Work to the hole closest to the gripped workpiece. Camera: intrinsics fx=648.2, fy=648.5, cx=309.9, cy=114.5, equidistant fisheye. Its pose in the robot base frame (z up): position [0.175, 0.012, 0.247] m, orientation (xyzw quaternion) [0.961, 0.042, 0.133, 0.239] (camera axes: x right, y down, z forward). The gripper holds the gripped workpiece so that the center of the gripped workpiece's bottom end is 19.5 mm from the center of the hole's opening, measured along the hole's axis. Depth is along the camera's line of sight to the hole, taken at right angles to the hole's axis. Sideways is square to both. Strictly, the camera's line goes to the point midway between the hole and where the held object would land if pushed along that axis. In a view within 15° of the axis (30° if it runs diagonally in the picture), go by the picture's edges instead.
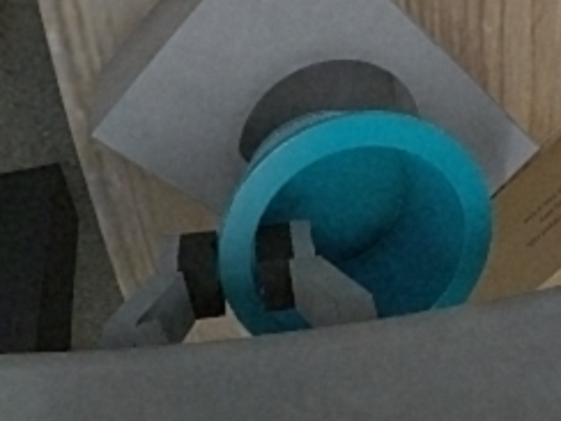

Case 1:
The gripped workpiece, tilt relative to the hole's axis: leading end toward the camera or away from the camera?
Away

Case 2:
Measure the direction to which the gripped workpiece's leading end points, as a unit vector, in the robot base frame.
[0.06, -0.22, -0.97]

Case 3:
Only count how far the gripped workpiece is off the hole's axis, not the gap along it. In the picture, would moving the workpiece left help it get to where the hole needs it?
No

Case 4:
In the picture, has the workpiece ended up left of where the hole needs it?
Yes

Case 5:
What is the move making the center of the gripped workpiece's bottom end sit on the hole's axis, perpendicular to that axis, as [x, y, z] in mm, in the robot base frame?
[6.4, 5.4, 0.0]

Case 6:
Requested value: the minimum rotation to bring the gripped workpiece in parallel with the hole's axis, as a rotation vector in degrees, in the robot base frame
[13, 4, 0]

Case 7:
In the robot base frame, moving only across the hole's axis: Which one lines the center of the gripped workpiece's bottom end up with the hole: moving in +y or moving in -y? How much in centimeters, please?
0.54 cm +y

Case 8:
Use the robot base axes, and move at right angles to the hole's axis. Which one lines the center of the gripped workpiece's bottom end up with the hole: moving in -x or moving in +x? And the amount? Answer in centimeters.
0.64 cm +x

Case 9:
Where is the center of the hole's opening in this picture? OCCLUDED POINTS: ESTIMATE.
(332, 146)

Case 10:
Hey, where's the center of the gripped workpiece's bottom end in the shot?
(326, 192)

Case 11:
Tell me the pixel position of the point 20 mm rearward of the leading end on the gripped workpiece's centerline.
(342, 217)

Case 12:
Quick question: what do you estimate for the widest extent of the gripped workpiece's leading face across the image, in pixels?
169

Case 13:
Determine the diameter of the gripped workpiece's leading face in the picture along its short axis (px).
152

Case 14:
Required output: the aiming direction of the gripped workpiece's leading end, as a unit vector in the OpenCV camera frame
[-0.20, -0.26, 0.94]

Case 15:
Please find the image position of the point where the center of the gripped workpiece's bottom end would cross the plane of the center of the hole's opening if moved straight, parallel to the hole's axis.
(312, 160)

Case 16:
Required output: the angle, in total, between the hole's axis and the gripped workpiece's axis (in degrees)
13
